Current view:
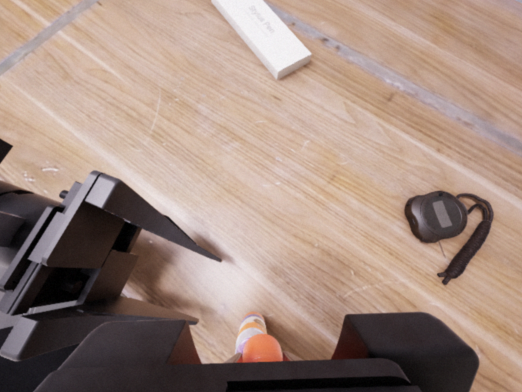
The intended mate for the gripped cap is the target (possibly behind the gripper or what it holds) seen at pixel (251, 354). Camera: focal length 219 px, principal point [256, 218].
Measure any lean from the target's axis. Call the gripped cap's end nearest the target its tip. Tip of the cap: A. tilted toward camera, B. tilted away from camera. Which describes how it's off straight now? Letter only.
A
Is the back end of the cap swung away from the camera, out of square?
Yes
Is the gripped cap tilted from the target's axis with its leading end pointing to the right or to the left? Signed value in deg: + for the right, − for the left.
0.3
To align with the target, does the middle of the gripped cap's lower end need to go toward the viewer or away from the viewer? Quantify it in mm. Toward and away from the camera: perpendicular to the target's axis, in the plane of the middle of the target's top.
Away, 2.6 mm
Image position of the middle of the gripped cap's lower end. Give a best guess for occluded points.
[262, 352]
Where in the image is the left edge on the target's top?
[234, 355]
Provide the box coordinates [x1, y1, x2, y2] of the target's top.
[234, 336, 268, 374]
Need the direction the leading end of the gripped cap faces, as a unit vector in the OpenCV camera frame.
[0.00, 0.01, 1.00]
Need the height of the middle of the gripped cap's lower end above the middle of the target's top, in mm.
4.7 mm
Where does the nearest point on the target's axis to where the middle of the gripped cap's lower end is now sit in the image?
[251, 357]
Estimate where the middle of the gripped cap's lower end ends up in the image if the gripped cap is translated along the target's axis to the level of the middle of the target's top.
[261, 350]
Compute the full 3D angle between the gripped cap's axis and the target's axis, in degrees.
12.8°
